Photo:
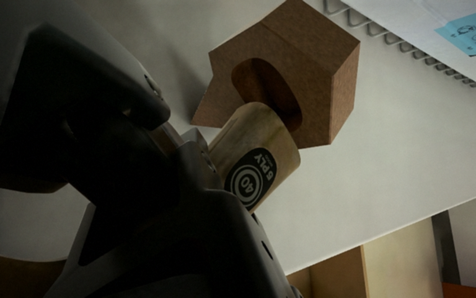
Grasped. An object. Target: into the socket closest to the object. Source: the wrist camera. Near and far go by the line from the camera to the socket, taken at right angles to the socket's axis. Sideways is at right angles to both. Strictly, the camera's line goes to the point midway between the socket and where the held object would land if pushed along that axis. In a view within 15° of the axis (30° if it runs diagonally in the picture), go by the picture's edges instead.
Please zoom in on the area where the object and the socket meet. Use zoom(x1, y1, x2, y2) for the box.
zoom(180, 0, 400, 220)
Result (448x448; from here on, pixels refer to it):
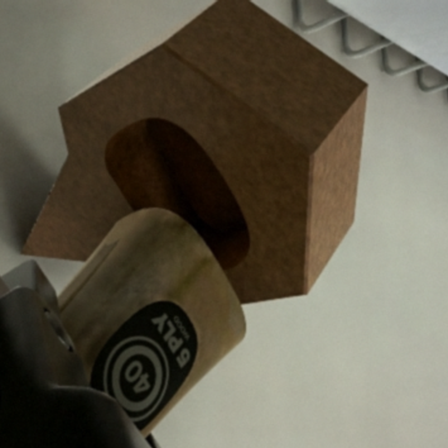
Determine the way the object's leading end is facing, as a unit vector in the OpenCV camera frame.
[0.58, -0.56, 0.59]
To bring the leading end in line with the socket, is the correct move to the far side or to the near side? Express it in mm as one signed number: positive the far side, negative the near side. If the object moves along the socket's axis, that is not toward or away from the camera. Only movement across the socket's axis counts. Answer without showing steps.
-7.0
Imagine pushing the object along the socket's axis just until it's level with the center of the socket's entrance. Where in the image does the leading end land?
(203, 254)
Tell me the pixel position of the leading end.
(183, 279)
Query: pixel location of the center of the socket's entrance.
(178, 200)
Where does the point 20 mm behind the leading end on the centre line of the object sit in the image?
(126, 337)
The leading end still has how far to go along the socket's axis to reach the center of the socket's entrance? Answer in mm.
8.5 mm
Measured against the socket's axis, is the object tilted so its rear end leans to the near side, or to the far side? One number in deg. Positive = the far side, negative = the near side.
-2
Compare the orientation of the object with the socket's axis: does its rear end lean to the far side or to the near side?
Near side
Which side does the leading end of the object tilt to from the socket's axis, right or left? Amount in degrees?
Right, 3 deg
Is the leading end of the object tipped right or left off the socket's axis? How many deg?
Right, 3 deg
